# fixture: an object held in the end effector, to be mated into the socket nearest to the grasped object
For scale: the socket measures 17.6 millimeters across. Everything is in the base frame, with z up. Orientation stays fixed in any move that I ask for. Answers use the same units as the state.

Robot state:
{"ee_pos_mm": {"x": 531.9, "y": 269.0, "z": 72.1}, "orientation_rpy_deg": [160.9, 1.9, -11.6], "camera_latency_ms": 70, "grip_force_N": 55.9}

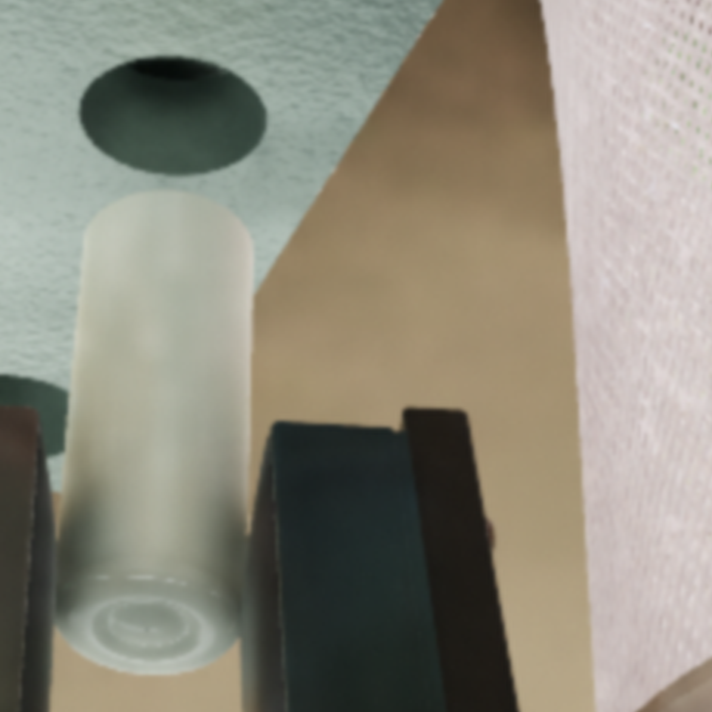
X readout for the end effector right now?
531.9

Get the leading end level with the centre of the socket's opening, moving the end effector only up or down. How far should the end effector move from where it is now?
{"x": 0.0, "y": 0.0, "z": -13.3}
